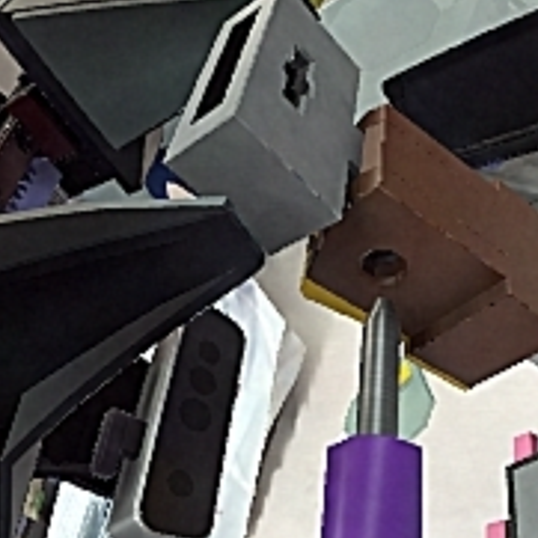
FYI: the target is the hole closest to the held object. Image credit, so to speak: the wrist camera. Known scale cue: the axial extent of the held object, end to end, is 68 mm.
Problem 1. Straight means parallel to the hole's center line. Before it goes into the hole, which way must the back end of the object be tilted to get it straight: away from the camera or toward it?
The back end must be tilted 4° toward the camera.
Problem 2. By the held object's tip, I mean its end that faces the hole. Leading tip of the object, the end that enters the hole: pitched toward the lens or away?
Toward the lens
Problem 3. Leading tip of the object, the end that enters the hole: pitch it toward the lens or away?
Away
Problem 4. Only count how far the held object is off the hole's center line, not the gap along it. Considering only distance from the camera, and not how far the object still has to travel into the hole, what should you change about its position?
Move it closer to the camera
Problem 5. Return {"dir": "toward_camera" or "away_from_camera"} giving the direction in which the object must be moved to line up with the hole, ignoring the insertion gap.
{"dir": "toward_camera"}
